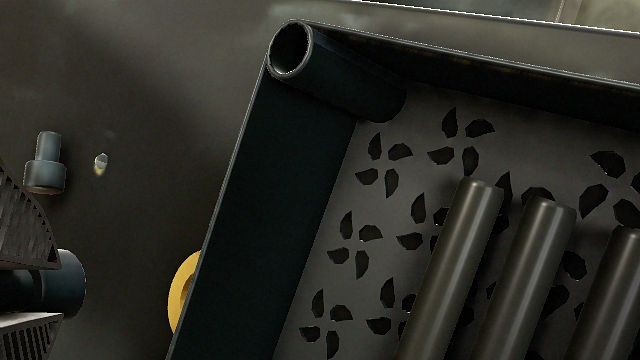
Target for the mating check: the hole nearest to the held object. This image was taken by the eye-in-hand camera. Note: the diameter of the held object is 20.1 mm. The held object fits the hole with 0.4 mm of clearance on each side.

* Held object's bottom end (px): [64, 285]
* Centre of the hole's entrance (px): [199, 298]
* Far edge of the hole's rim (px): [180, 295]
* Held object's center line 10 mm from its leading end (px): [33, 287]
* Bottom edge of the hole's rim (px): [194, 328]
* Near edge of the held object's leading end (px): [88, 287]
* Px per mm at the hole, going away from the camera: 1.8
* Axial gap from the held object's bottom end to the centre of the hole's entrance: 58.8 mm
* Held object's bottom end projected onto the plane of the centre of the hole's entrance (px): [218, 306]
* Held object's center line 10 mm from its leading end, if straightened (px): [31, 280]

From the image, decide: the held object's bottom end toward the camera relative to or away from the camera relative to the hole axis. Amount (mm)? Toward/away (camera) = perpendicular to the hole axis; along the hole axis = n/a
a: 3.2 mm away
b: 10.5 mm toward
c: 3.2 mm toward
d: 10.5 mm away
b

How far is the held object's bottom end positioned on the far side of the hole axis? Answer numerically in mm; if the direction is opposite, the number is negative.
-10.5

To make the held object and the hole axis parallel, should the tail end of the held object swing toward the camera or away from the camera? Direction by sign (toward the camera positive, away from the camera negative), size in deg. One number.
-7.9

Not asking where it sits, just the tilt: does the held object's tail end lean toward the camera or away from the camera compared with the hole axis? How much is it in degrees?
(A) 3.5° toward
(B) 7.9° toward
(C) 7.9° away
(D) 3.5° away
B

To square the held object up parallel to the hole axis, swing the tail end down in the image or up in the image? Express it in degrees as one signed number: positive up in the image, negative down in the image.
10.3
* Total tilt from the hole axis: 13.0°
